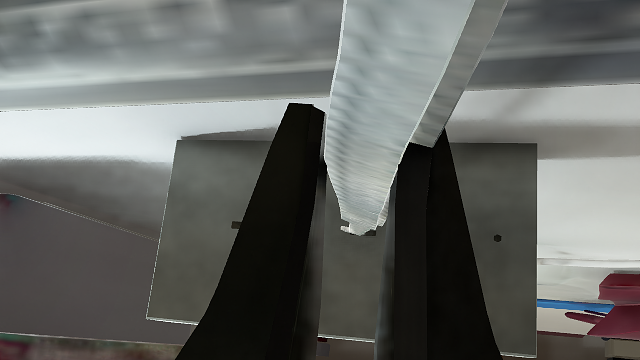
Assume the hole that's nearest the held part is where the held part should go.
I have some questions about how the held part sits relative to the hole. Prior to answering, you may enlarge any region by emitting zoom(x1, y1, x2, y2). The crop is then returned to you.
zoom(300, 170, 400, 270)
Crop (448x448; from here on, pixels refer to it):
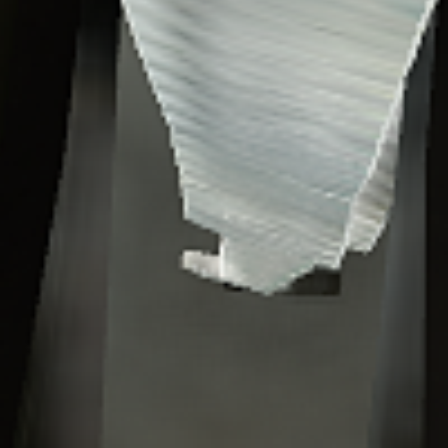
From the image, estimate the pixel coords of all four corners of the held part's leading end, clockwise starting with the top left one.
(191, 254), (273, 279), (268, 296), (186, 271)
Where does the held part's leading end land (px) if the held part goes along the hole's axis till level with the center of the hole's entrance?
(248, 293)
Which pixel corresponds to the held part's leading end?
(230, 275)
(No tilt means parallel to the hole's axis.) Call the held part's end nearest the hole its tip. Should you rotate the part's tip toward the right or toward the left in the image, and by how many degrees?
Toward the right, 12°
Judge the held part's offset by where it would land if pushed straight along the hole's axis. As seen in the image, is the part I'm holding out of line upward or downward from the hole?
downward
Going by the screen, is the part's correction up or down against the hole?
The correction is up on the screen.
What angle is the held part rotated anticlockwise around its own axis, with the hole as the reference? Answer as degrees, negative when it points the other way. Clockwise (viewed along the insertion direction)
-12
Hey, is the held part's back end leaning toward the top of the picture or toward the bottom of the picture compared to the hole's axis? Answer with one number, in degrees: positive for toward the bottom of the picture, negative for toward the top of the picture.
7
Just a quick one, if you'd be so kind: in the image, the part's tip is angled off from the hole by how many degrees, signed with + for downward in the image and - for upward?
-7°
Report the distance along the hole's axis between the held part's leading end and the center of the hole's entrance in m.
0.0063 m
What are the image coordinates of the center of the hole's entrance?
(282, 275)
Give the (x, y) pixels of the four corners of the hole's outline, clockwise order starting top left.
(226, 255), (343, 260), (340, 296), (223, 290)
